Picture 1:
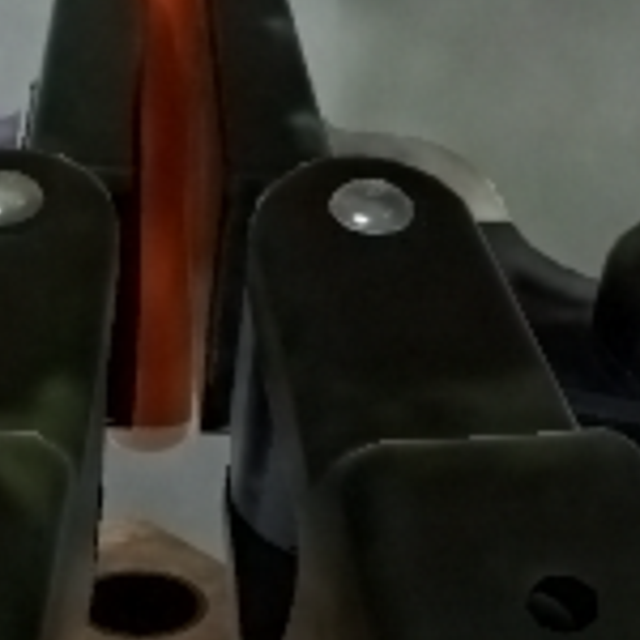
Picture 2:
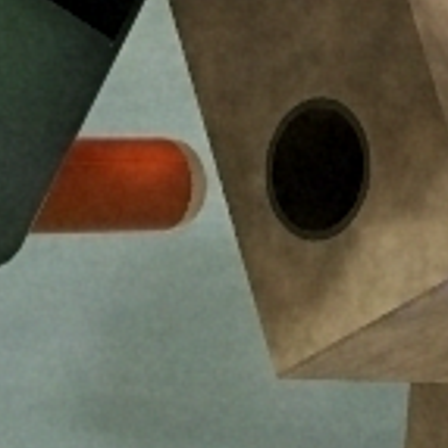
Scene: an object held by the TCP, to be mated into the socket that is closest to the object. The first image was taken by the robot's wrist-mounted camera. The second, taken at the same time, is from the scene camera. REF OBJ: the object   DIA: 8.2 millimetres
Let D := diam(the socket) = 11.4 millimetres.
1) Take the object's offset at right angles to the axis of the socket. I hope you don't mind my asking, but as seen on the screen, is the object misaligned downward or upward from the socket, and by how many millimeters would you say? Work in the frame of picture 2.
Downward, 2.3 mm
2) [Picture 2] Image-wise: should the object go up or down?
Up
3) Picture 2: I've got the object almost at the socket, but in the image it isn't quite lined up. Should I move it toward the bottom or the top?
top
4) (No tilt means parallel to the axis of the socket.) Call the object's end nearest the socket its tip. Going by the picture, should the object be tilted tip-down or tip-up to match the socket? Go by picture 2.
tip-down
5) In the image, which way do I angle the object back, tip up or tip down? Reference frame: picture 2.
Tip down
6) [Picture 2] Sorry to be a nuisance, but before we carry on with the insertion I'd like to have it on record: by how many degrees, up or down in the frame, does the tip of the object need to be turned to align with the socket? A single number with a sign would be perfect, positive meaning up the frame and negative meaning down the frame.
-3.8°
